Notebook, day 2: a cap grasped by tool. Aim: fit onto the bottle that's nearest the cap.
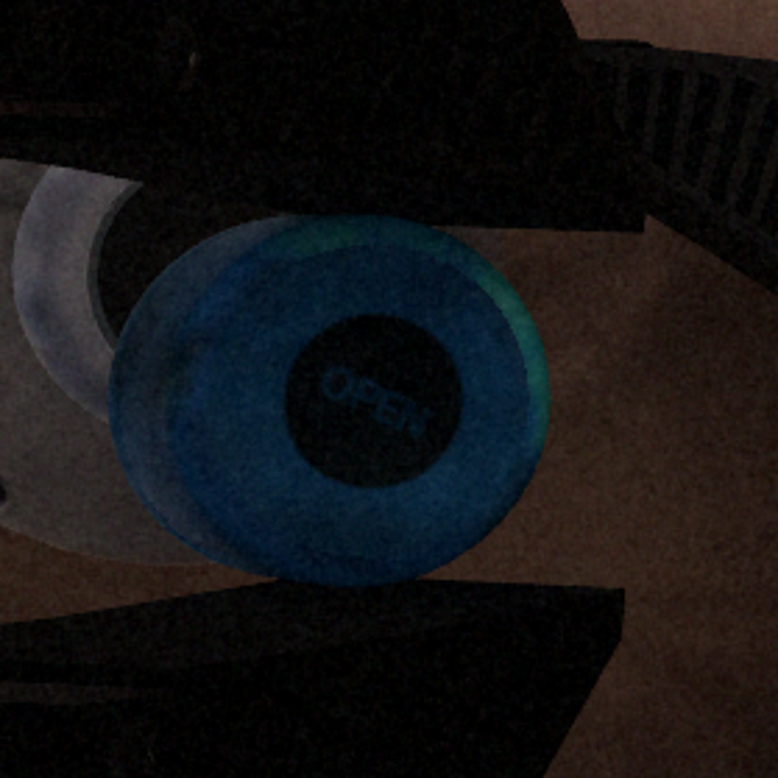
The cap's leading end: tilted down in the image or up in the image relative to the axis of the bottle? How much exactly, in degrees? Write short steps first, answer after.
Leading end at [304, 396]
10 mm back along its center line: [345, 399]
If it were straight, that would be at [320, 404]
The difference has a component of 4.5 px up in the image
At about 12.12 px/mm, that's 4.5 / 12.12 = 0.4 mm
Its tail end leans asin(0.4 / 10) = 2° that way, so its leading end points down in the image
So: Down, 2 deg
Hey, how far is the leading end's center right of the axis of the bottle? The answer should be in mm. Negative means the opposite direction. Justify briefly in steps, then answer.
Leading end at [304, 396], bottle at [235, 277]
Gap along the axis ≈ 10.9 mm
Pushed straight on, it lands at [288, 388]
Its miss has a component of 49.8 px right
Scale that way ≈ 12.35 px/mm
Offset = 49.8 / 12.35 = 4.0 mm
So: 4.0
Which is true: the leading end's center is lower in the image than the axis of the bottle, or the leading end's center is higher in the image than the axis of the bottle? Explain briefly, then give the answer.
Leading end at [304, 396], bottle at [235, 277]
Gap along the axis ≈ 10.9 mm
Pushed straight on, it lands at [288, 388]
Its miss has a component of 112.0 px down in the image
Scale that way ≈ 11.23 px/mm
Offset = 112.0 / 11.23 = 10.0 mm
So: Lower
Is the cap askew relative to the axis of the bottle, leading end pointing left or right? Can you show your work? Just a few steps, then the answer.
Leading end at [304, 396]
10 mm back along its center line: [345, 399]
If it were straight, that would be at [320, 404]
The difference has a component of 24.6 px right
At about 13.16 px/mm, that's 24.6 / 13.16 = 1.9 mm
Its tail end leans asin(1.9 / 10) = 11° that way, so its leading end points left
So: Left
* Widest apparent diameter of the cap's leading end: 379 px
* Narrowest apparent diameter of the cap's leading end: 359 px
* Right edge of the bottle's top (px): [388, 275]
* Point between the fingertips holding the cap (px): [478, 403]
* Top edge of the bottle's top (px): [232, 134]
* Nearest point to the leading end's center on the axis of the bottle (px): [249, 280]
